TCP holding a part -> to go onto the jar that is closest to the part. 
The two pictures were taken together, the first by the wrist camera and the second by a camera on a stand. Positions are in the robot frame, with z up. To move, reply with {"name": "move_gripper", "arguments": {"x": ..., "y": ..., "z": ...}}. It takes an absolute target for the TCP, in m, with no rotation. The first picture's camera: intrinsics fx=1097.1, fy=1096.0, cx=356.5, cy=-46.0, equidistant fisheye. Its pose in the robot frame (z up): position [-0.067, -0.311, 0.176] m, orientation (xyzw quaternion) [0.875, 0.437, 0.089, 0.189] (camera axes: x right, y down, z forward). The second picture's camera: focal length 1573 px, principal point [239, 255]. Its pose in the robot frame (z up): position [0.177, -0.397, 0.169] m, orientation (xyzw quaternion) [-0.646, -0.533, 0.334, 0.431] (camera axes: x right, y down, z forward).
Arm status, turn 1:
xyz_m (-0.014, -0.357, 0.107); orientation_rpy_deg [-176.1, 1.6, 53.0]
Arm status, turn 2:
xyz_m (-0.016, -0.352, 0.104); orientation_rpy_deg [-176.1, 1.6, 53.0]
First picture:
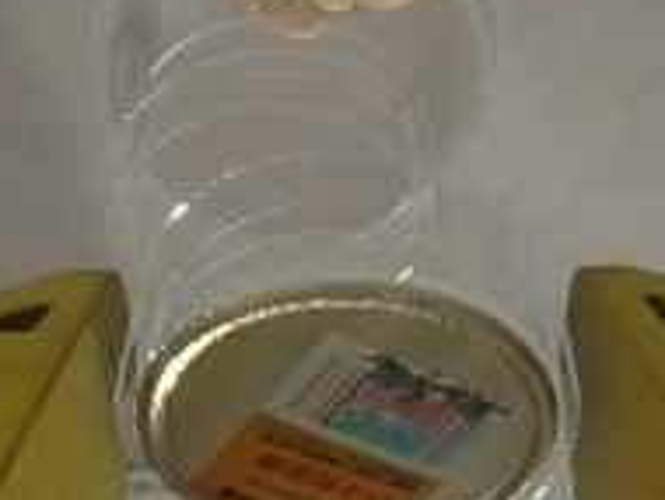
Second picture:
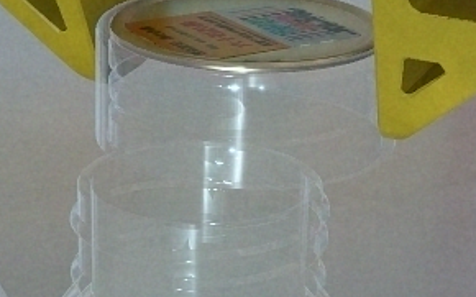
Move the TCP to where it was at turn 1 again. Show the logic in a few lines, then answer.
Now at (-0.016, -0.352, 0.104)
Move by (0.002, -0.005, 0.003)
x: -0.016 + 0.002 = -0.014
y: -0.352 - 0.005 = -0.357
z: 0.104 + 0.003 = 0.107
=> {"name": "move_gripper", "arguments": {"x": -0.014, "y": -0.357, "z": 0.107}}
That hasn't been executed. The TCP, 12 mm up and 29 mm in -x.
{"name": "move_gripper", "arguments": {"x": -0.045, "y": -0.352, "z": 0.116}}
